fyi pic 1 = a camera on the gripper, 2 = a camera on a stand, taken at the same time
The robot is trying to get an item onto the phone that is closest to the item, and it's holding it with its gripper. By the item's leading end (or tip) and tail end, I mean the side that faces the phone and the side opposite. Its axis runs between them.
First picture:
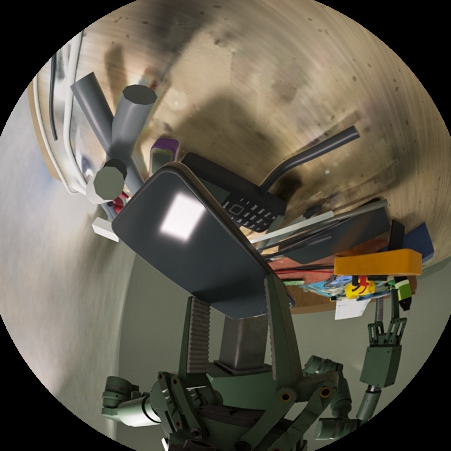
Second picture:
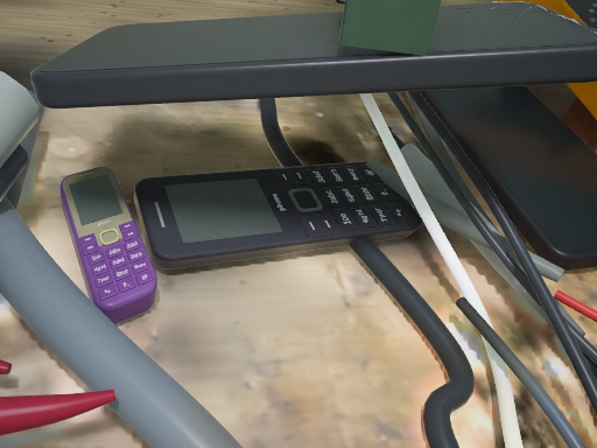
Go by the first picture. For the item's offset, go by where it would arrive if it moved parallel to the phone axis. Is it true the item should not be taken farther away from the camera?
Yes
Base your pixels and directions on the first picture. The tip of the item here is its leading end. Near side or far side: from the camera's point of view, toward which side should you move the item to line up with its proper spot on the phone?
Near side
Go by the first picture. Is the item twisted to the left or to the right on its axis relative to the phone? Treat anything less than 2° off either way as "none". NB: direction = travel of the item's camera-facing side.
Right
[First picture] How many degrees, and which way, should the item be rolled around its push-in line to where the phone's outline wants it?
22° counterclockwise.
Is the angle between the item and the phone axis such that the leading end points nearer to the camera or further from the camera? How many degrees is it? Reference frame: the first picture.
Further, 19°
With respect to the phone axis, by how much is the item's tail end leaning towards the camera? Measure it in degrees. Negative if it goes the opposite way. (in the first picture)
+19
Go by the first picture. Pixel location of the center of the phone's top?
(225, 204)
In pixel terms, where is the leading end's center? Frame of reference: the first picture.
(217, 269)
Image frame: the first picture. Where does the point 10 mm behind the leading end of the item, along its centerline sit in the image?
(215, 280)
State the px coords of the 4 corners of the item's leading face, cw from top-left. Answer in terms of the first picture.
(177, 153), (296, 298), (235, 313), (114, 219)
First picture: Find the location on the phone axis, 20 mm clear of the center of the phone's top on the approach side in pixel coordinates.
(222, 221)
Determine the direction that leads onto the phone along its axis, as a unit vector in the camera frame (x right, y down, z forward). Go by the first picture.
[0.13, -0.84, 0.53]
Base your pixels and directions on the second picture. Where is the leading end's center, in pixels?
(316, 63)
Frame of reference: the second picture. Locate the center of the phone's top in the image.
(277, 201)
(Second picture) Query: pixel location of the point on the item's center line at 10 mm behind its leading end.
(315, 32)
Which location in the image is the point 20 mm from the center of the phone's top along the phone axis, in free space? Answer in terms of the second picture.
(285, 163)
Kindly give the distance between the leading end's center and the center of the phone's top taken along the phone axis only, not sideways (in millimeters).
64 mm
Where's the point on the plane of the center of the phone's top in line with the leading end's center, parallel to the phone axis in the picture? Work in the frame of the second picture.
(286, 203)
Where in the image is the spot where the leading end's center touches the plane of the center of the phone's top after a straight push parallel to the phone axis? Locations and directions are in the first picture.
(227, 207)
